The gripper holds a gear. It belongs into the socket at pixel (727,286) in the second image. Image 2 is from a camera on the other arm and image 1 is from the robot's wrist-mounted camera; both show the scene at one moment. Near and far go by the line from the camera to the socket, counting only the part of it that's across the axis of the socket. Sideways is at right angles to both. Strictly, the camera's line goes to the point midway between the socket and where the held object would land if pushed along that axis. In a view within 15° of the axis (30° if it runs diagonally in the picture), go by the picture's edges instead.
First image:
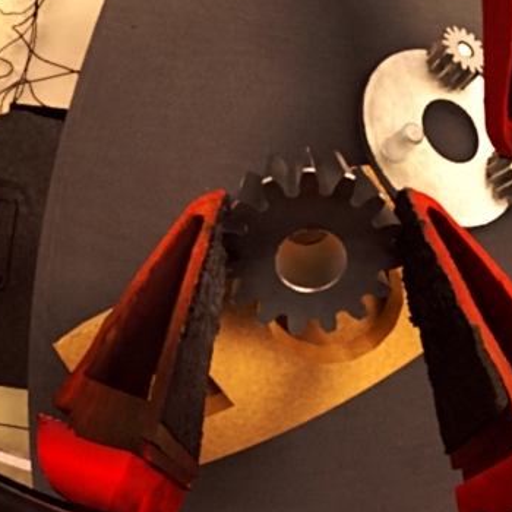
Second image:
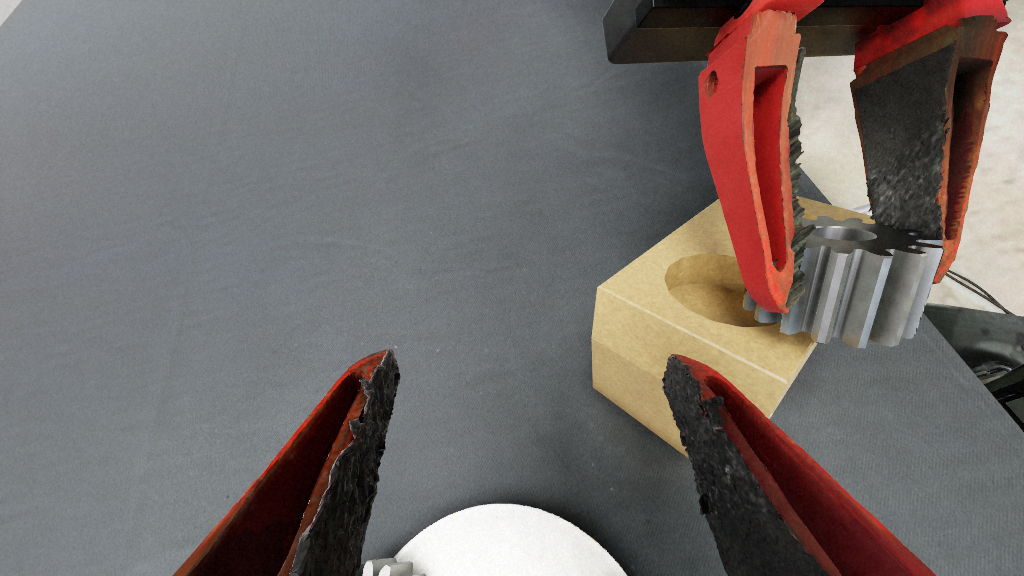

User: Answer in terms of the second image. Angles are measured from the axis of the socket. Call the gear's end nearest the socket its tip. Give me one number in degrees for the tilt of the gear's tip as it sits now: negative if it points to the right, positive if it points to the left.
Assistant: -10°
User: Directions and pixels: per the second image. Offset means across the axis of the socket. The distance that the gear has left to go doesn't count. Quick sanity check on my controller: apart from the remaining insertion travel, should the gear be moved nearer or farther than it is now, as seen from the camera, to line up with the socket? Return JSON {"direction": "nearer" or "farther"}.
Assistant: {"direction": "farther"}
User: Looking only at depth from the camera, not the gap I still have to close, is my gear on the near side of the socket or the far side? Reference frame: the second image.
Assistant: It's on the near side.
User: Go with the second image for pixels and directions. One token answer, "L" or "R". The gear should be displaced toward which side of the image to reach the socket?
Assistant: L
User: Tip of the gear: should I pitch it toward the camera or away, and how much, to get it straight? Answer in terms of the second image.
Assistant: Away, 11°
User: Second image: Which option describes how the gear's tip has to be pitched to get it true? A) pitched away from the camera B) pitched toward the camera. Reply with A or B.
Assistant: A
